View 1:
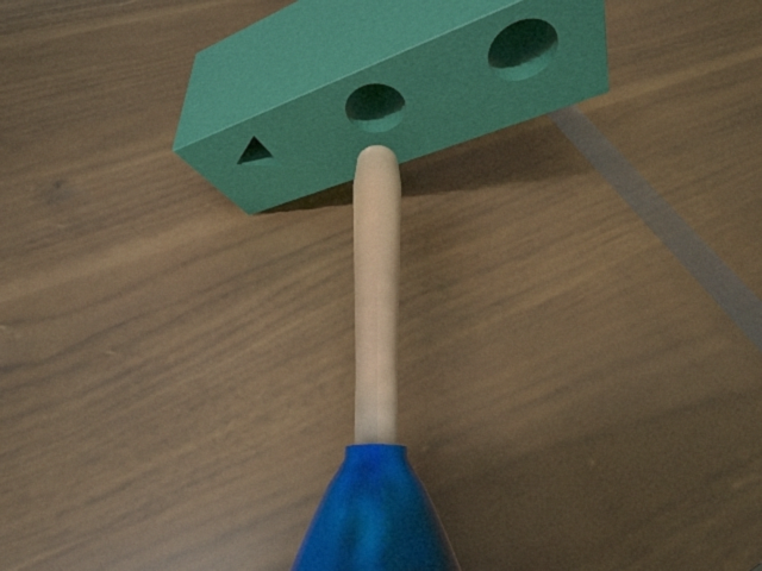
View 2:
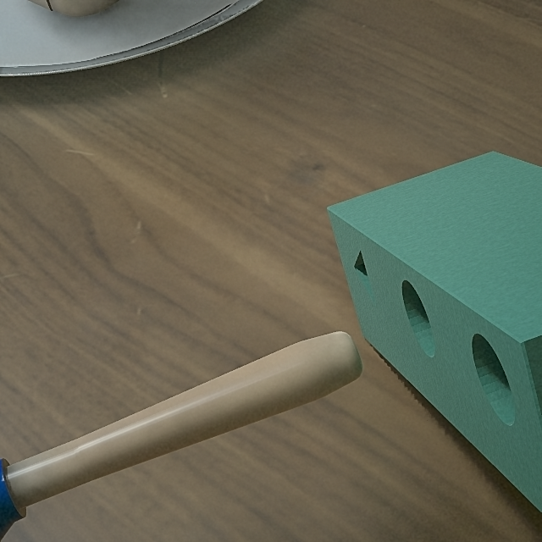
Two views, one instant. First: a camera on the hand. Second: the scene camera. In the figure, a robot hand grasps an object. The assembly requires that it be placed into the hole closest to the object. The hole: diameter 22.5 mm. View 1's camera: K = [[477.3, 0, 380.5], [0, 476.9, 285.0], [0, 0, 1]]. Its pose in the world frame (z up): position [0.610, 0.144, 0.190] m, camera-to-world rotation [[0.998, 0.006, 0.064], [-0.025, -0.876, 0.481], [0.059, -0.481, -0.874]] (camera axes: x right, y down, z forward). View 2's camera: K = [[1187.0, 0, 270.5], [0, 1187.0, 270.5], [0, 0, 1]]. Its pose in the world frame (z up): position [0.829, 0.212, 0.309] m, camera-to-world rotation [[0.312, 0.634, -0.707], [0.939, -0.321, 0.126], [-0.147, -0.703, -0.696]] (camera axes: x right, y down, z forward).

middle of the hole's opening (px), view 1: [375, 109]
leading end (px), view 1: [377, 154]
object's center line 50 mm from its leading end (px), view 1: [376, 280]
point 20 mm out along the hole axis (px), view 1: [376, 149]
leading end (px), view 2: [356, 351]
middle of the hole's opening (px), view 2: [418, 318]
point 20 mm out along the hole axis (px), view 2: [350, 342]
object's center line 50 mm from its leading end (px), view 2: [187, 419]
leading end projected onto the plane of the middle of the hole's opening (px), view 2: [419, 329]
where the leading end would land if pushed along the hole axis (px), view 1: [376, 117]

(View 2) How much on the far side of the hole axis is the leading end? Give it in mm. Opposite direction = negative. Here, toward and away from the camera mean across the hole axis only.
2.6

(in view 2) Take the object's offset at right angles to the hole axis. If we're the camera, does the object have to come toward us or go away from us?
toward us

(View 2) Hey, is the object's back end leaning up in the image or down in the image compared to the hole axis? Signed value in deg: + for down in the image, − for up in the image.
2

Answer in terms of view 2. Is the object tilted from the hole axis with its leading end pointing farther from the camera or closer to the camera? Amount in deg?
closer, 5°

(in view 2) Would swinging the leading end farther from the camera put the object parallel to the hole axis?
yes
